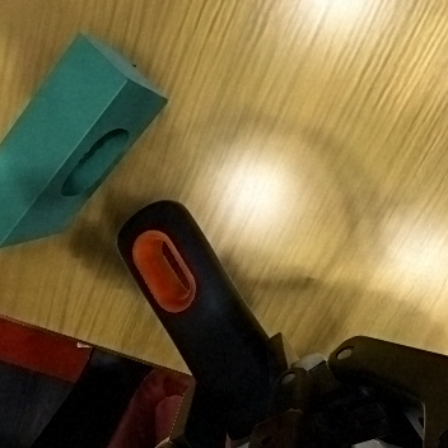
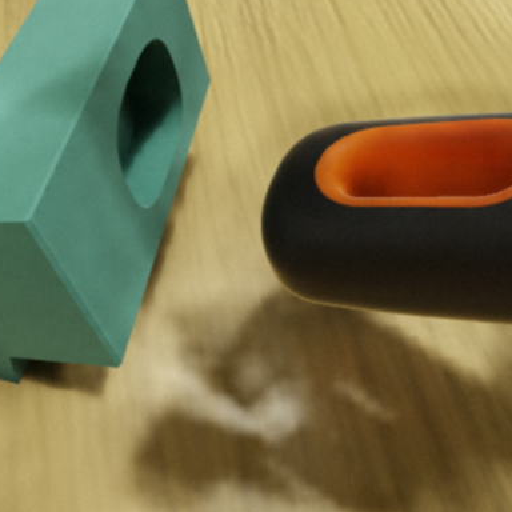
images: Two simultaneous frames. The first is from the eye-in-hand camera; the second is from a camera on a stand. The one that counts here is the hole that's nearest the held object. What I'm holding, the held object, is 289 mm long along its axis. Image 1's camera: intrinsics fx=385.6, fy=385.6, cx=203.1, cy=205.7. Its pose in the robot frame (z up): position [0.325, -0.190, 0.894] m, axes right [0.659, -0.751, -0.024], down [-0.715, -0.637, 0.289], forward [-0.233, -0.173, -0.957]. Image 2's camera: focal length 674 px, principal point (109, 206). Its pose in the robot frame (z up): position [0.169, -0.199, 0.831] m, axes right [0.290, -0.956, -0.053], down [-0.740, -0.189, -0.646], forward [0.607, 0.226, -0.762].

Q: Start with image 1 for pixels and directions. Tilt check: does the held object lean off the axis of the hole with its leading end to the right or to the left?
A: Right
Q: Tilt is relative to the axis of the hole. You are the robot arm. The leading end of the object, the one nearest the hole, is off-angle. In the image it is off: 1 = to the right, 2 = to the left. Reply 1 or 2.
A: 1
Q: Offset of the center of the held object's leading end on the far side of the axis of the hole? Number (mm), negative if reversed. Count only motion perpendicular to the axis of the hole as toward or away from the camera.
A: +19.6
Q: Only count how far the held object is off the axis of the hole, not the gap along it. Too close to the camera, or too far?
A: Too far.
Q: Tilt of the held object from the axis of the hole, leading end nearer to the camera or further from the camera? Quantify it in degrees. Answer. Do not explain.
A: 0°
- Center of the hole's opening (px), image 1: (95, 163)
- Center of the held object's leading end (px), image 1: (140, 211)
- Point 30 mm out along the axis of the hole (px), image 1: (144, 213)
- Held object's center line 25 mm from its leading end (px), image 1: (170, 257)
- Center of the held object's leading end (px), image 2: (277, 203)
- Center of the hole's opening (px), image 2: (152, 120)
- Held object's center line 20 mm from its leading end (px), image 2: (379, 211)
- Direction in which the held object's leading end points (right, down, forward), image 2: [-0.80, -0.08, 0.59]
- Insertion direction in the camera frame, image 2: [-0.89, 0.02, 0.45]
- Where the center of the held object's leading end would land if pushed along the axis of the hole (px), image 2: (168, 205)
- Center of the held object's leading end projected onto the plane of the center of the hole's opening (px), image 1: (105, 176)
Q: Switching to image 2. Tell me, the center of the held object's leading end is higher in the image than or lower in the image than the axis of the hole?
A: Lower
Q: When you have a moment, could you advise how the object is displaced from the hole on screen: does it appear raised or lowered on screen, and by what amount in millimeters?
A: Lowered, 18.4 mm
